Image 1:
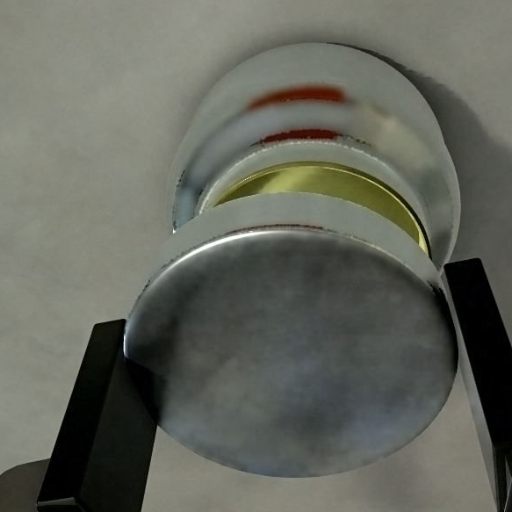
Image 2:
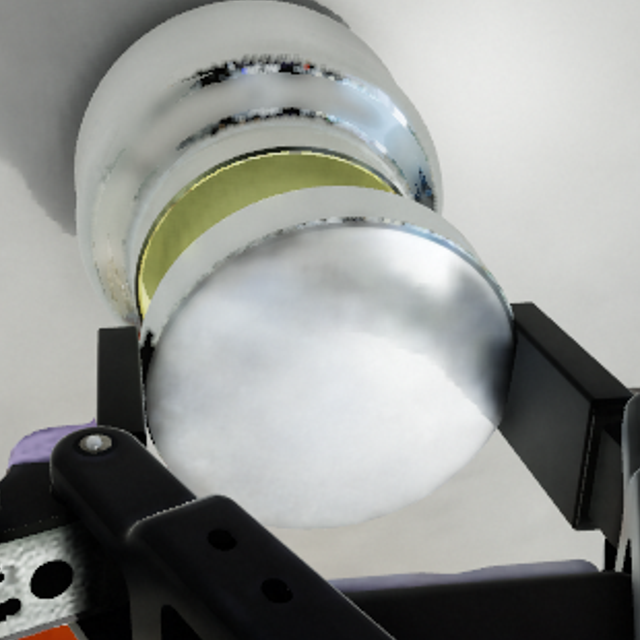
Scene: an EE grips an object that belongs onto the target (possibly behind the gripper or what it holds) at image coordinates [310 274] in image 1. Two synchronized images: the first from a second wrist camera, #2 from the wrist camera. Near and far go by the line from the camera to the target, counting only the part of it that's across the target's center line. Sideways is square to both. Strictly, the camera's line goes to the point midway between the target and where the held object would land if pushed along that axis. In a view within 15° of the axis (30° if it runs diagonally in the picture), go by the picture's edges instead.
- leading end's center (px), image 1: (293, 327)
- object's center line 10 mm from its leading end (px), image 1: (290, 361)
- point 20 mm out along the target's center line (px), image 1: (308, 328)
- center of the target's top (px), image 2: (281, 285)
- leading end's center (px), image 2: (317, 350)
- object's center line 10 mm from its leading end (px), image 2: (328, 382)
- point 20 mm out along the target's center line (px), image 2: (300, 342)
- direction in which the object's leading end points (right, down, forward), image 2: [-0.07, -0.51, 0.86]
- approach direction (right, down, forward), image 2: [-0.07, -0.53, 0.85]
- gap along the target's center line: 2.09 cm
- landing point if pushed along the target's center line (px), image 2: (295, 290)
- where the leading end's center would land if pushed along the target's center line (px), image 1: (297, 272)
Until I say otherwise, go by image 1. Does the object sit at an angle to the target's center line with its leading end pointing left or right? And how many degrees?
0°
